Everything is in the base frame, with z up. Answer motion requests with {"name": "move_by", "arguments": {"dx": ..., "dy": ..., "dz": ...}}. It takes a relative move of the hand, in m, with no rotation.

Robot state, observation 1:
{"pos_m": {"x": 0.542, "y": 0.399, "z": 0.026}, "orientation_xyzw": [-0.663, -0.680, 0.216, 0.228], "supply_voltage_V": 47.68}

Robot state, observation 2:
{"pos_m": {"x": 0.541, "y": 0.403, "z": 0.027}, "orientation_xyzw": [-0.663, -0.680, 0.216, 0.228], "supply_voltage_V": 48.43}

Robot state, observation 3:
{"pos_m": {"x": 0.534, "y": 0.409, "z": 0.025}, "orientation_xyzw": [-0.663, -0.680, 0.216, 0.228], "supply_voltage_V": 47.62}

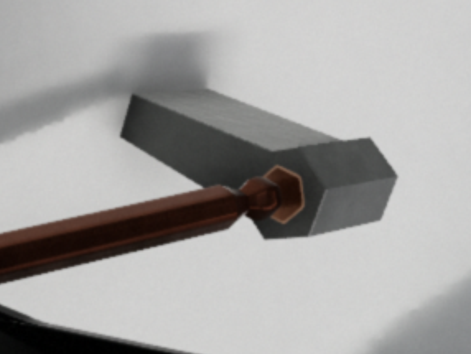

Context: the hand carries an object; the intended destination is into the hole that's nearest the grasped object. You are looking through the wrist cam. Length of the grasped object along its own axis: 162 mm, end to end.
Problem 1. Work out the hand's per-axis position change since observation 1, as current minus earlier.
{"x": -0.008, "y": 0.010, "z": -0.001}

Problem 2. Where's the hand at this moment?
{"x": 0.534, "y": 0.409, "z": 0.025}
